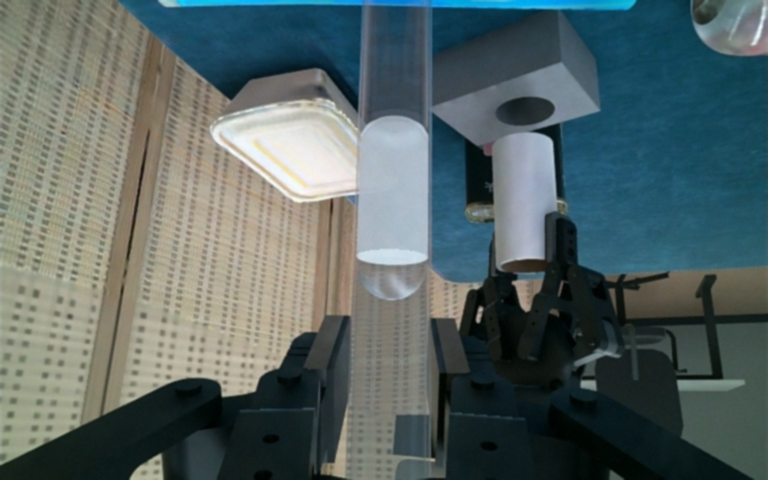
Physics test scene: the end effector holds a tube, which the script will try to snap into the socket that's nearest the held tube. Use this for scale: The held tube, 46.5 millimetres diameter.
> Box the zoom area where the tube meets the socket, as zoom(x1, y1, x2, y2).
zoom(410, 0, 670, 260)
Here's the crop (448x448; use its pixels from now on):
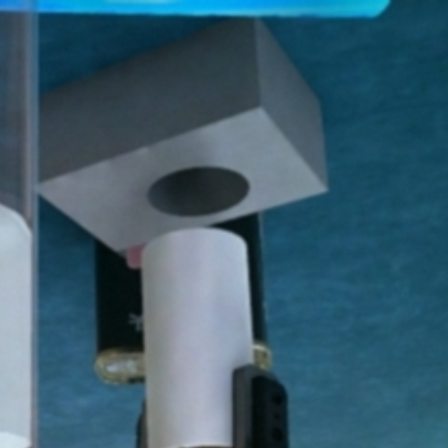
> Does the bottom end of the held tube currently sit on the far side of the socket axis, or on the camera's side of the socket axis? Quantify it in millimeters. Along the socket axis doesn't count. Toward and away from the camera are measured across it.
camera's side, 9.5 mm
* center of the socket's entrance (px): [197, 192]
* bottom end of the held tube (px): [193, 252]
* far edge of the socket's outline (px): [198, 216]
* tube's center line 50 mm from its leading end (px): [198, 356]
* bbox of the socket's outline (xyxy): [147, 166, 249, 216]
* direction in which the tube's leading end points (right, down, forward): [0.02, -0.95, 0.30]
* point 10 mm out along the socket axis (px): [198, 211]
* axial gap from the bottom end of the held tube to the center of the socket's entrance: 35.0 mm
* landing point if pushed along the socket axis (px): [189, 183]
